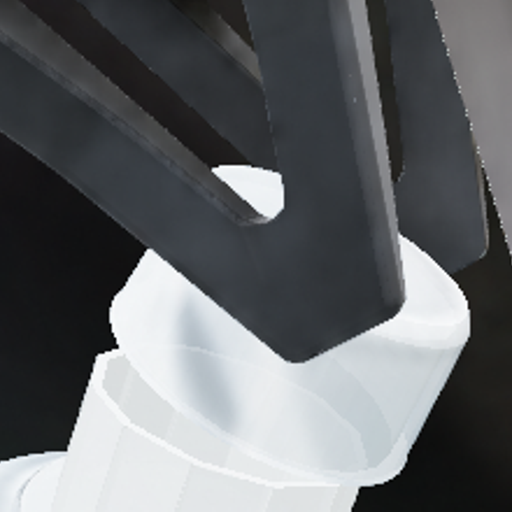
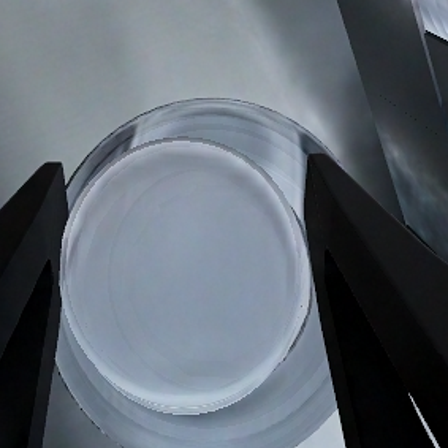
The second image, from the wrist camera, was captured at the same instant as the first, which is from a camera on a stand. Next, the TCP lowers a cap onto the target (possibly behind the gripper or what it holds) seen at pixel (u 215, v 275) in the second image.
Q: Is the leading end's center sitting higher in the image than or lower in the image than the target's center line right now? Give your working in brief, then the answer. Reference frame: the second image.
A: Leading end at (186, 272), target at (215, 275)
Gap along the axis ≈ 3.7 mm
Pushed straight on, it lands at (186, 272)
Its miss has a component of 3.8 px up in the image
Scale that way ≈ 5.86 px/mm
Offset = 3.8 / 5.86 = 0.6 mm
Answer: Higher
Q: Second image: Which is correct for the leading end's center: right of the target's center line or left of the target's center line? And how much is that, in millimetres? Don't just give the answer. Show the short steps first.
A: Leading end at (186, 272), target at (215, 275)
Gap along the axis ≈ 3.7 mm
Pushed straight on, it lands at (186, 272)
Its miss has a component of 28.9 px left
Scale that way ≈ 5.24 px/mm
Offset = 28.9 / 5.24 = 5.5 mm
Answer: Left, 5.5 mm
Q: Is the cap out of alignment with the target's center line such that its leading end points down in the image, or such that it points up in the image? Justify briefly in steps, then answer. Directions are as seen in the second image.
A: Leading end at (186, 272)
20 mm back along its center line: (188, 254)
If it were straight, that would be at (188, 278)
The difference has a component of 23.5 px up in the image
At about 7.04 px/mm, that's 23.5 / 7.04 = 3.3 mm
Its rear end leans asin(3.3 / 20) = 9° that way, so its leading end points down in the image
Answer: Down
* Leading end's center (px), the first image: (262, 374)
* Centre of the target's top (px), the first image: (230, 408)
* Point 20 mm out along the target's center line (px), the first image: (281, 263)
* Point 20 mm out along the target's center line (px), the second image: (221, 281)
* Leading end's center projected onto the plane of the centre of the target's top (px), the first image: (253, 400)
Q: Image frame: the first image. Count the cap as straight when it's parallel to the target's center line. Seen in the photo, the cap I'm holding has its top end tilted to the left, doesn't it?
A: No
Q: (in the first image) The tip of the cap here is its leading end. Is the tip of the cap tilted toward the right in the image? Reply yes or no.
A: no
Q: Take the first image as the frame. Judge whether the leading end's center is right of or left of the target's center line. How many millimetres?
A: Right, 2.3 mm
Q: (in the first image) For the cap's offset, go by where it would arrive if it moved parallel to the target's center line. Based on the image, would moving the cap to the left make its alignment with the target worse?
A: No
